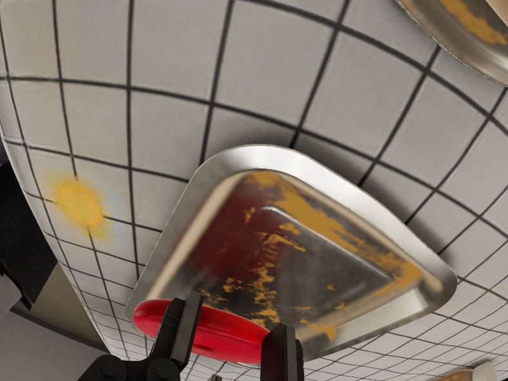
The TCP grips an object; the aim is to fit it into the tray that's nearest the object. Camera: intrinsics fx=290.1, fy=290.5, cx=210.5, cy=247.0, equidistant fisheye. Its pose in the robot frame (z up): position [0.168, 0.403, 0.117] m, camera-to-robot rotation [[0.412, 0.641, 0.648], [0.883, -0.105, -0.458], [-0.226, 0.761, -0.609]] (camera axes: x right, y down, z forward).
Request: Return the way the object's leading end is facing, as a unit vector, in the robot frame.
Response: [-0.12, 0.09, -0.99]
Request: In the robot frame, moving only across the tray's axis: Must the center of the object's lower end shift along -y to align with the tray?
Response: no
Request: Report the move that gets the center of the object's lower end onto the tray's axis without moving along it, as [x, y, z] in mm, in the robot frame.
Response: [33.8, 22.7, 0.0]
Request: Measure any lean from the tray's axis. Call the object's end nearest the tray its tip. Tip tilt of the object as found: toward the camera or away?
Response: As found, the tip is tilted 8.5° toward the camera.
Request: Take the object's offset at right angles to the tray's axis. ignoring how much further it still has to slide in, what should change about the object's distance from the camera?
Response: make it farther
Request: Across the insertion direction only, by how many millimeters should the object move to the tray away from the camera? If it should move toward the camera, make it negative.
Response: +21 mm
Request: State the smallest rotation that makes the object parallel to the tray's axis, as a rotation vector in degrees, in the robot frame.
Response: [-5, -7, 0]
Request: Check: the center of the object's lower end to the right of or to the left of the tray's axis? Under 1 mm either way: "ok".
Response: left
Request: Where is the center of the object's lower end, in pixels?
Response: (207, 326)
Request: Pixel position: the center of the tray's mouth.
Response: (259, 318)
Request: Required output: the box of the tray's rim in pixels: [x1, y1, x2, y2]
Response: [131, 147, 454, 370]
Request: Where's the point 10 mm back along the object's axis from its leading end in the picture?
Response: (203, 340)
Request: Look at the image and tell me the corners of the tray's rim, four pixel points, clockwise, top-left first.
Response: (242, 147), (454, 293), (262, 370), (131, 322)
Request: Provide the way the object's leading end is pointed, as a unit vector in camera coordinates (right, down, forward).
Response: [0.25, -0.84, 0.48]
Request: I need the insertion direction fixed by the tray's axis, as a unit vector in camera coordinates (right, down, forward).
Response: [0.23, -0.76, 0.61]
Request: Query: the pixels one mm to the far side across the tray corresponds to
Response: 0.6
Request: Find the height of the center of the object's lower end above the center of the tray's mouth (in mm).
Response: 24 mm
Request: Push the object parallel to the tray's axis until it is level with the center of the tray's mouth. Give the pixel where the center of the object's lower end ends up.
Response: (214, 296)
